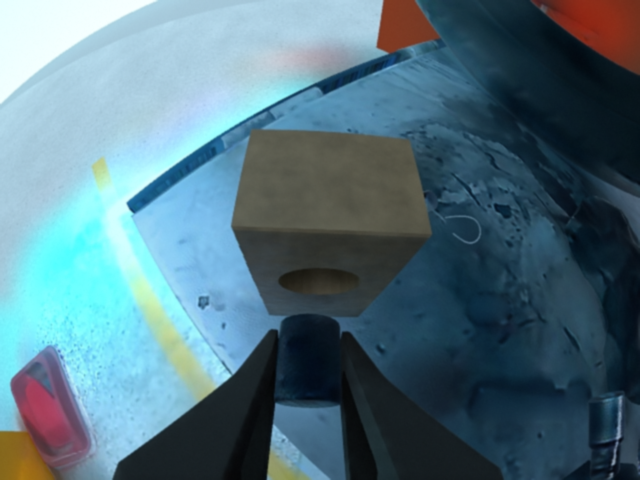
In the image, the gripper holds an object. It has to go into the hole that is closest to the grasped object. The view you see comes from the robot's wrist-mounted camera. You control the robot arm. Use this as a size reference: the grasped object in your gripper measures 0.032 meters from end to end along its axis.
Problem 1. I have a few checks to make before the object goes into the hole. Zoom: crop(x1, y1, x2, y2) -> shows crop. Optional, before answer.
crop(220, 220, 420, 420)
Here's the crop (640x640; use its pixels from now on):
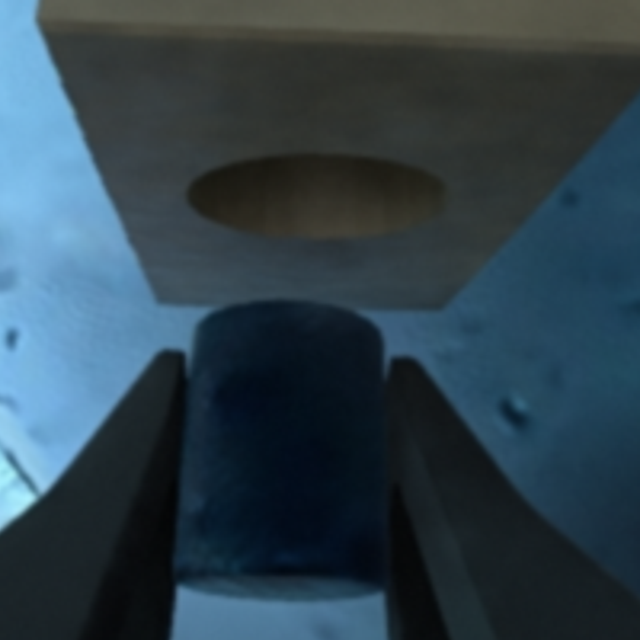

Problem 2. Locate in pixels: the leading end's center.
(287, 338)

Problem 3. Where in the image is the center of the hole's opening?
(318, 202)

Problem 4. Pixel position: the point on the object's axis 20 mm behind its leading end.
(283, 493)

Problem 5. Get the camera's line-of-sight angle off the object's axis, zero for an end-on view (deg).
67

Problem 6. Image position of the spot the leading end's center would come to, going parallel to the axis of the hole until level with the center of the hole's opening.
(289, 250)

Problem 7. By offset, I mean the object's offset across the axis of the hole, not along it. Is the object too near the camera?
No

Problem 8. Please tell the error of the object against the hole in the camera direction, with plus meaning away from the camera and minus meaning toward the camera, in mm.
+19.6 mm

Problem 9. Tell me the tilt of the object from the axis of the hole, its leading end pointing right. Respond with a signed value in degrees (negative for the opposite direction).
1

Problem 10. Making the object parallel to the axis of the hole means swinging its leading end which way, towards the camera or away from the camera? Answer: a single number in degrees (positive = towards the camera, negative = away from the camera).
13

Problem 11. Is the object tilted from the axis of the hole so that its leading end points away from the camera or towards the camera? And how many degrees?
13° away

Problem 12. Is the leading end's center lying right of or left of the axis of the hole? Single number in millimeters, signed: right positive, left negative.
-3.4
